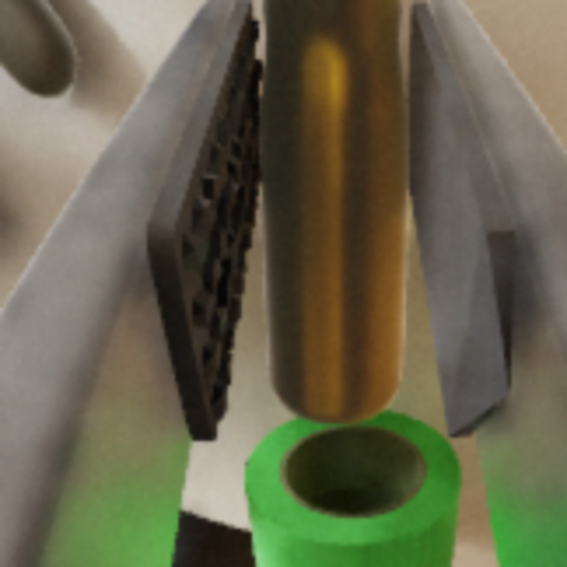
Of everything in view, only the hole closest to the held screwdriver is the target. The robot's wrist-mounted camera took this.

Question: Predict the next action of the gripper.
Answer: Move the held screwdriver 2 mm right and 5 mm closer to the camera. Then guide it straight in.
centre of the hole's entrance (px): (352, 468)
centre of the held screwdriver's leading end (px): (335, 399)
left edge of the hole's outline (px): (284, 469)
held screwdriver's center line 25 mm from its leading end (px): (334, 253)
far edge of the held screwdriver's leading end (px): (335, 370)
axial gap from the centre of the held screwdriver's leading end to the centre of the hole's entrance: 10 mm
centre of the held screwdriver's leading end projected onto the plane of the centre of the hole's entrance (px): (337, 448)
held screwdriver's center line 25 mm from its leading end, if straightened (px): (330, 256)
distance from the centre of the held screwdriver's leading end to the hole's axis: 6 mm
